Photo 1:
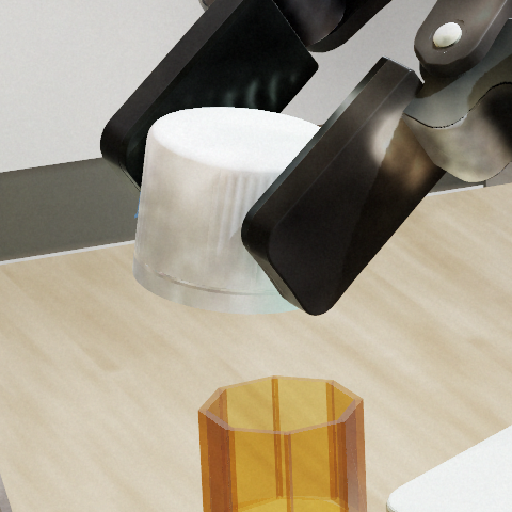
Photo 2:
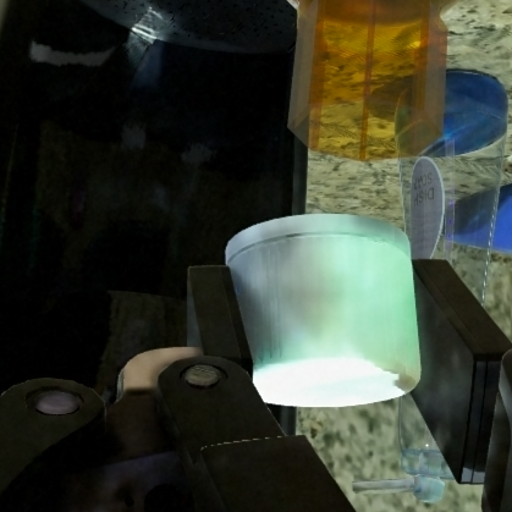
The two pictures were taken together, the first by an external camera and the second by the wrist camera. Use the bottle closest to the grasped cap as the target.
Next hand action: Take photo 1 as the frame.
Swing the grasped cap's tail end 8 degrees left, pivoting on its leading end. Shift the grasped cap 7.2 mm right and 1.9 mm to the near side. Then push it straight on.
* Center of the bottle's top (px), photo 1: x=280, y=404
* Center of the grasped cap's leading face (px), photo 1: x=230, y=278
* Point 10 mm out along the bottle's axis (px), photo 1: x=278, y=346
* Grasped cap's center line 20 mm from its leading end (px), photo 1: x=241, y=161
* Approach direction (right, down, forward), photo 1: [0.03, 0.95, 0.32]
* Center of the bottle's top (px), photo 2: x=363, y=131
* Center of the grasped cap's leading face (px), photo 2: x=316, y=248
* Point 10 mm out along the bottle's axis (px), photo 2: x=359, y=183
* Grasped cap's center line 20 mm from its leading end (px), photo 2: x=320, y=360
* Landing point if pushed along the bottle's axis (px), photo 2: x=326, y=137
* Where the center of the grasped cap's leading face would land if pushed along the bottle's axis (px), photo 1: x=236, y=402

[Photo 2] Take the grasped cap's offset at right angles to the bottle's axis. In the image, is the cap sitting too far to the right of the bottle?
No

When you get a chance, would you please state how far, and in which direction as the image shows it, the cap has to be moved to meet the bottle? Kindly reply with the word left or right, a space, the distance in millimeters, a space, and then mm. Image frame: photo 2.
right 6.5 mm

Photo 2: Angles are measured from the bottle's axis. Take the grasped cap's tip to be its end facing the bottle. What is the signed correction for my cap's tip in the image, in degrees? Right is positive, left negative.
7°
